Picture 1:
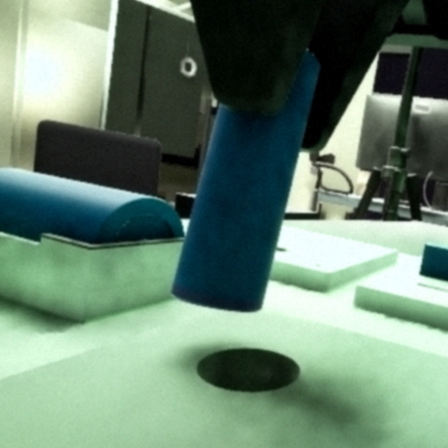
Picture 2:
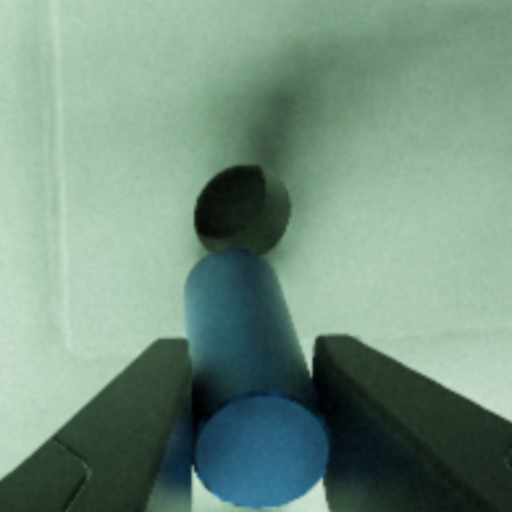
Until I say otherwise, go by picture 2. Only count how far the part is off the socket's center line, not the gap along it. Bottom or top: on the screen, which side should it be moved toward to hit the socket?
top

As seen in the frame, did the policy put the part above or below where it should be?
Below

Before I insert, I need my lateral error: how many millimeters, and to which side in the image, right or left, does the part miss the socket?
4 mm, left

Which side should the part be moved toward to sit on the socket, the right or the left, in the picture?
right

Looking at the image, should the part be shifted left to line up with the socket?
No

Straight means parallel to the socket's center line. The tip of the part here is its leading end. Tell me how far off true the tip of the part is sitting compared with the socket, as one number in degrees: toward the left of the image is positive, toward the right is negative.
-12°

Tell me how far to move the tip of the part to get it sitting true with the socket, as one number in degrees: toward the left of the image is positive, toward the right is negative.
12°

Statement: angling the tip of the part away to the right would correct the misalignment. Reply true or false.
false
